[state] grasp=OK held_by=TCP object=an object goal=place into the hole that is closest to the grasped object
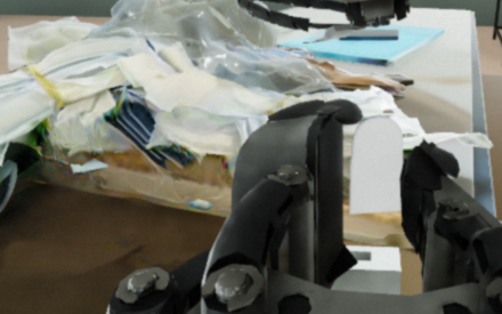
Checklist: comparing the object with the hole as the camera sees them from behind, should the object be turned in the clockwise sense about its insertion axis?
Yes

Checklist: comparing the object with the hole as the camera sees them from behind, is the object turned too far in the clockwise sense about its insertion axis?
No

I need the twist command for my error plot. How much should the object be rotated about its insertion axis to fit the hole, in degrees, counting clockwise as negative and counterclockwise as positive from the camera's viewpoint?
-11°

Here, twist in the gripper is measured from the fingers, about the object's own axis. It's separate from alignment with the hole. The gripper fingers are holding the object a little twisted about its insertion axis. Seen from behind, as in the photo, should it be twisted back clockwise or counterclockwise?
Clockwise

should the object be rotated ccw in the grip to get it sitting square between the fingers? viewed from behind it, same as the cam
no

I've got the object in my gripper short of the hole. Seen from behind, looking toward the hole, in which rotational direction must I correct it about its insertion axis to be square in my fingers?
Clockwise

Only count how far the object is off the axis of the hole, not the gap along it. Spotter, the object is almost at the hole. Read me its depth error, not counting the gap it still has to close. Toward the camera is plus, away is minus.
+9.1 mm

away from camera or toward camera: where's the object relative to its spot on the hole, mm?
toward camera, 9.1 mm

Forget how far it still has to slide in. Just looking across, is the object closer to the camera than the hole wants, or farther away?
closer

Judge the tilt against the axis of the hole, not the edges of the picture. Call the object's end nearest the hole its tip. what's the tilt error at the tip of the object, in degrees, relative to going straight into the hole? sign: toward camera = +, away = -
+3°

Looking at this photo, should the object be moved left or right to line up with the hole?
It should be moved left.

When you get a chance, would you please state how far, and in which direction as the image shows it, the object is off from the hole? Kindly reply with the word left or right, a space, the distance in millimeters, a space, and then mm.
right 12.1 mm

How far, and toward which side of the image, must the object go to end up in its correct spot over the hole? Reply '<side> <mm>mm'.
left 12.1mm
